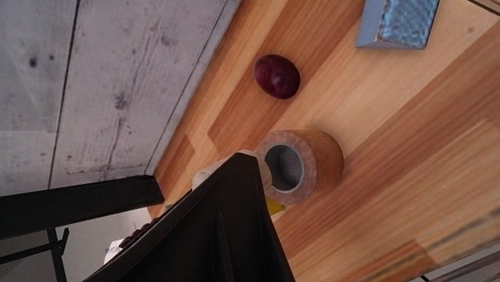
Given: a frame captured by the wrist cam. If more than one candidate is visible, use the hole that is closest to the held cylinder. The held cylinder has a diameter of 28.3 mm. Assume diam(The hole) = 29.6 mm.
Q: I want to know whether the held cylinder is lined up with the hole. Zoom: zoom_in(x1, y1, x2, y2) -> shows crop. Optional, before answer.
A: zoom_in(210, 110, 320, 220)
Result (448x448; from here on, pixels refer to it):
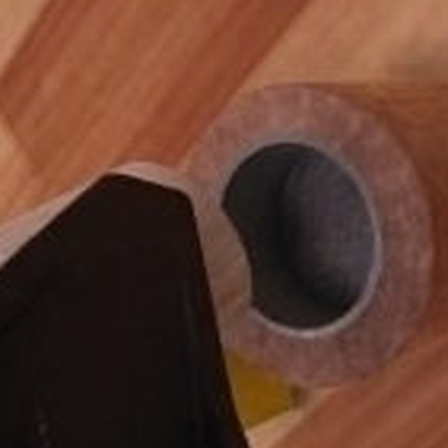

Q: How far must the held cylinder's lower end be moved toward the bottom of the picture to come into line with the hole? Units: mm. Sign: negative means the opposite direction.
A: +1

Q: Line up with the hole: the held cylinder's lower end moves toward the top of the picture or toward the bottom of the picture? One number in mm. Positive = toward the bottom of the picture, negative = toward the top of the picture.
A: +1

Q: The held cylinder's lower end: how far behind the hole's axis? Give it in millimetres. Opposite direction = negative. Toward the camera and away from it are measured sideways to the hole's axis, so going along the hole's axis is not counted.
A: -1

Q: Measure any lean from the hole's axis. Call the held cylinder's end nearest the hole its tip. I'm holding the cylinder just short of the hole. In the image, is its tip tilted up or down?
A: Up

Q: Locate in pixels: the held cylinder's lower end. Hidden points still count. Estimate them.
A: (167, 259)

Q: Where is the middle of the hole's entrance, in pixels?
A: (291, 235)

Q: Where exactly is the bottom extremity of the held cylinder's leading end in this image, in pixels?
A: (207, 354)

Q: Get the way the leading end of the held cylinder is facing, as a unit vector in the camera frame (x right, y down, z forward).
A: [0.62, -0.30, 0.72]

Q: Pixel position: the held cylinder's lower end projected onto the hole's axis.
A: (164, 265)

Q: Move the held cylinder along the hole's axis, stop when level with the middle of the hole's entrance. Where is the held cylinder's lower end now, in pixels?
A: (293, 230)
